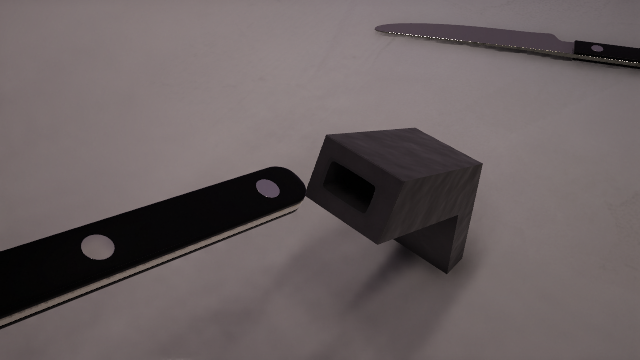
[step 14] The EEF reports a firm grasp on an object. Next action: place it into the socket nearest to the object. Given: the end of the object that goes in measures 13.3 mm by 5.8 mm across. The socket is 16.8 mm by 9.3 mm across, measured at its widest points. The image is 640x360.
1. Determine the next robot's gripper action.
Tilt the object's tail end 7° up in the image and 7° closer to the camera, pivoting on its leading end. Twist it 15° counterclockwise, as seen from its tail end. Move the object 3.5 mm down in the image and 5.0 mm closer to the camera. Then push it straight in.

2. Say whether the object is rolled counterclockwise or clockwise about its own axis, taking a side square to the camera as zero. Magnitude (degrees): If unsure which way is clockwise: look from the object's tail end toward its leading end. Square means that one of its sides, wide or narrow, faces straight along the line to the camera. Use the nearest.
31° counterclockwise
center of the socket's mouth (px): x=348, y=186
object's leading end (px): x=297, y=184
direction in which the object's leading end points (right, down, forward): [0.67, -0.24, 0.71]
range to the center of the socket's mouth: 16.9 cm
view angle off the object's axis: 47°
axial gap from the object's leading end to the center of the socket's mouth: 16.1 mm
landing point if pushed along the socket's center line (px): x=332, y=177
